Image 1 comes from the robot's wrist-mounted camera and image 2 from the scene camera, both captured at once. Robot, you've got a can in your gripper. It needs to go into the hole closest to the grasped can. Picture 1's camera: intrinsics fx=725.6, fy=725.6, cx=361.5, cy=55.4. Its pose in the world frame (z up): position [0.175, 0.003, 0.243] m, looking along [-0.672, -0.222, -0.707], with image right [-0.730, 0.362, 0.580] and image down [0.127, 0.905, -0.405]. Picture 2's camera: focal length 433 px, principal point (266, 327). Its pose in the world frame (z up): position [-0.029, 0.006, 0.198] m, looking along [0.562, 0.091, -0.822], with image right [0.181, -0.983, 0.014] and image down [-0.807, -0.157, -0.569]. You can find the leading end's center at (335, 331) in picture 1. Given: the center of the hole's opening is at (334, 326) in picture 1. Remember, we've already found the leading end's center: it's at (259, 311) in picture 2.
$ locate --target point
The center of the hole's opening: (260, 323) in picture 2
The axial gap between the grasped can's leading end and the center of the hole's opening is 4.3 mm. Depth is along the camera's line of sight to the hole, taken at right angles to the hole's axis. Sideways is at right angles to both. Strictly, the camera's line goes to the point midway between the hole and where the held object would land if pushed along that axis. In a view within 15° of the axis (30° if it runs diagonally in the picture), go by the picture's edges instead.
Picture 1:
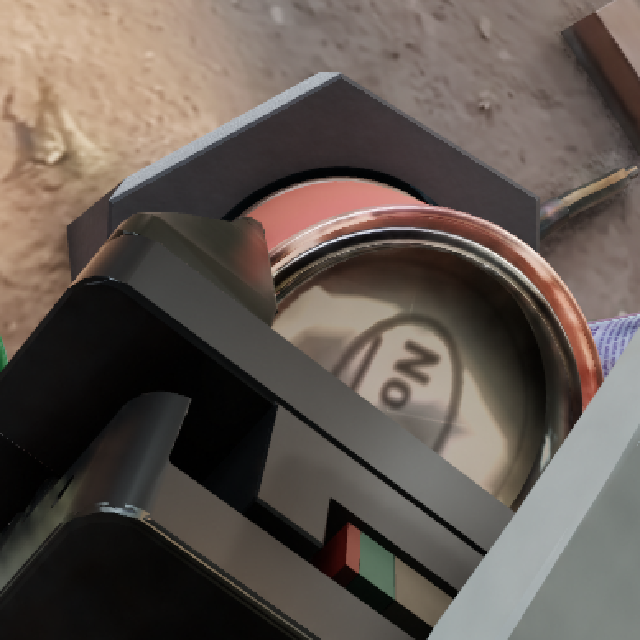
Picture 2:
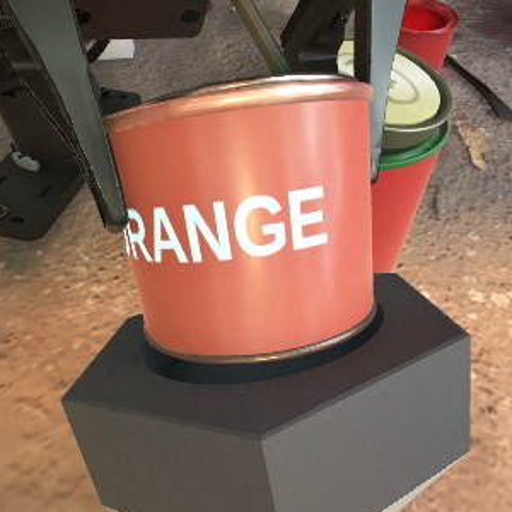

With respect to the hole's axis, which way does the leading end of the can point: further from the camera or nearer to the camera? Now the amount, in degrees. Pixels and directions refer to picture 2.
further, 1°
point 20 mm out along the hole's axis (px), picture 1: (347, 355)
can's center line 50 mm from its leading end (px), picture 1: (376, 405)
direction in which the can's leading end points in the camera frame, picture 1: [-0.19, 0.08, 0.98]
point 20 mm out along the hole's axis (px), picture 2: (250, 269)
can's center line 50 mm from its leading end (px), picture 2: (240, 160)
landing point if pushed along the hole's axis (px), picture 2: (261, 322)
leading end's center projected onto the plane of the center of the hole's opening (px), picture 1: (332, 325)

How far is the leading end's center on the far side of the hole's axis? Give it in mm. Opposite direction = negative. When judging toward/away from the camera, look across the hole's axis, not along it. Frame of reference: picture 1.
0
